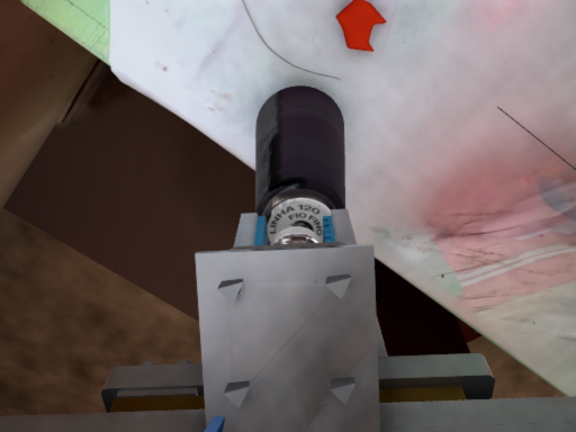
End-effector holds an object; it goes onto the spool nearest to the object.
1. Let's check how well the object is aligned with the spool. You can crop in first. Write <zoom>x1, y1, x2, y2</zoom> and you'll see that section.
<zoom>230, 150, 370, 290</zoom>
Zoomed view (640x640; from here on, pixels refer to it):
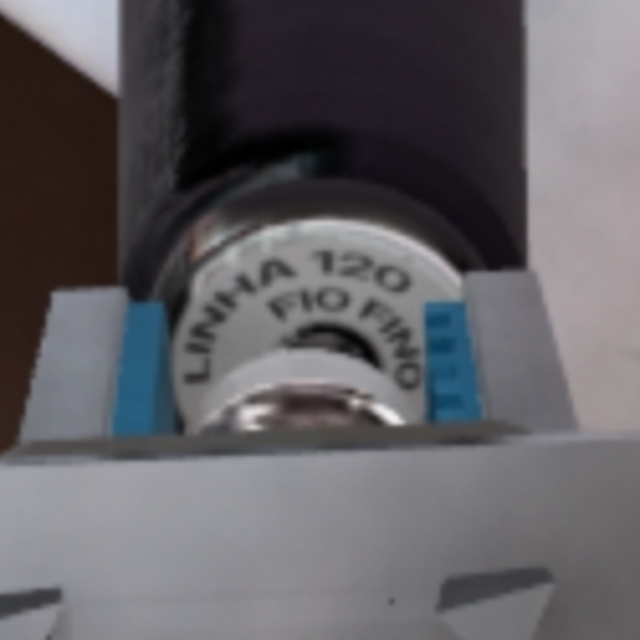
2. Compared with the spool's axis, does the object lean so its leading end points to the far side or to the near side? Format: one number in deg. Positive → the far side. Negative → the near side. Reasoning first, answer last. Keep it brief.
Leading end at x=306, y=464
10 mm back along its center line: x=305, y=514
If it were straight, that would be at x=307, y=539
The difference has a component of 23.3 px to the near side
At about 9.98 px/mm, that's 23.3 / 9.98 = 2.3 mm
Its tail end leans asin(2.3 / 10) = 13° that way, so its leading end points to the far side
Answer: +13
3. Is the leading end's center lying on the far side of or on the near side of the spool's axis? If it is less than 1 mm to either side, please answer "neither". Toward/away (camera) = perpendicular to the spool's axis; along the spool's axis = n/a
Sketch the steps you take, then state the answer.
Leading end at x=306, y=464, spool at x=323, y=372
Gap along the axis ≈ 13.0 mm
Pushed straight on, it lands at x=305, y=376
Its miss has a component of 4.0 px to the far side
Scale that way ≈ 9.4 px/mm
Offset = 4.0 / 9.4 = 0.4 mm
Answer: neither
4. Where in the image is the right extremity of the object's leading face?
x=433, y=463
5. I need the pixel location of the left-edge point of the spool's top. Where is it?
x=141, y=374
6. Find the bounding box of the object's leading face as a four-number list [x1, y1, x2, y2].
[180, 345, 433, 579]
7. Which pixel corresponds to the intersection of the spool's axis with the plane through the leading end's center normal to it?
x=324, y=460
